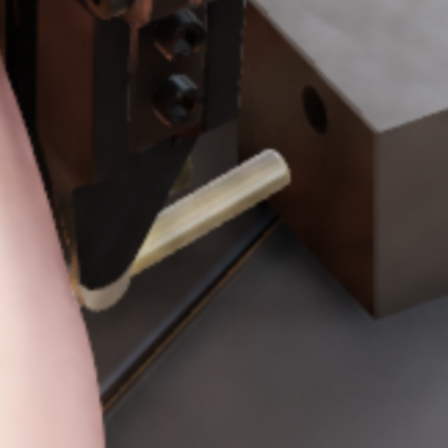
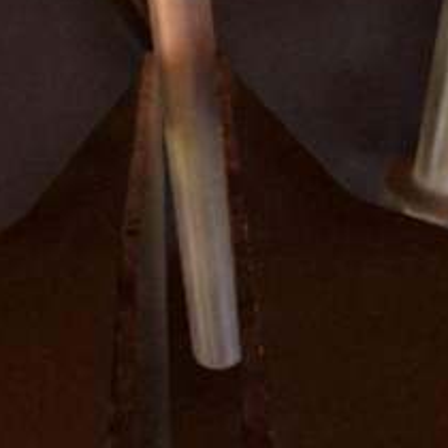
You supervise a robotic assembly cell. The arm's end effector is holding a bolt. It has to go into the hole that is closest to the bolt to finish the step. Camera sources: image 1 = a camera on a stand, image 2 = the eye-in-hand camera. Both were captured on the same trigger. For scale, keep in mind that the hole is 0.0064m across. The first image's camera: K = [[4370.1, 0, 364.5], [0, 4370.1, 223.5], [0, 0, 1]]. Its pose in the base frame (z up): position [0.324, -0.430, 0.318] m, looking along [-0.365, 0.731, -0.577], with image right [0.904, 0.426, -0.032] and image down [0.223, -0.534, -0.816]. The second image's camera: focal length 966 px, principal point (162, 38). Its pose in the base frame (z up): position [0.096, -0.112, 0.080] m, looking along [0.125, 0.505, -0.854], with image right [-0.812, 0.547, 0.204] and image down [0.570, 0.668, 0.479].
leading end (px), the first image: (279, 165)
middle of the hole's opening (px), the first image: (314, 109)
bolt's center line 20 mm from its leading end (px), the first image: (145, 244)
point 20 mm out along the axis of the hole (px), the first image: (169, 159)
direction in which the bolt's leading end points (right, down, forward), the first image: [0.80, -0.47, 0.38]
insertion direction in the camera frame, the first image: [0.87, -0.31, 0.39]
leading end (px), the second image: (220, 352)
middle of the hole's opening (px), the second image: (269, 425)
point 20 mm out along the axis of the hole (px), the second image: (287, 266)
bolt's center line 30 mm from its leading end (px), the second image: (186, 60)
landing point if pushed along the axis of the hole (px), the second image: (216, 407)
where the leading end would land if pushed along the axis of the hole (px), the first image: (333, 147)
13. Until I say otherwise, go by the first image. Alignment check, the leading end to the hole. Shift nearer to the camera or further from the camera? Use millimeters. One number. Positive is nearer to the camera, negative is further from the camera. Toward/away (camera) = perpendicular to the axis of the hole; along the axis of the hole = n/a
-1.8
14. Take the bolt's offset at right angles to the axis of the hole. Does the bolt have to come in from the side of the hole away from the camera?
No
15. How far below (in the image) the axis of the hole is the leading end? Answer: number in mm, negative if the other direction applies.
+5.1
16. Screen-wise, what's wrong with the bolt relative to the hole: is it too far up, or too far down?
It's too far down on the screen.
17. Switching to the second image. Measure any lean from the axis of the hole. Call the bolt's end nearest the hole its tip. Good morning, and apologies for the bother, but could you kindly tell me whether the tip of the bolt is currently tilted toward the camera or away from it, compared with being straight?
Toward
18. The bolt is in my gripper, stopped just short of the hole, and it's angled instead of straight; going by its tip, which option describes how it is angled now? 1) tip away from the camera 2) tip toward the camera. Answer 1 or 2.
2
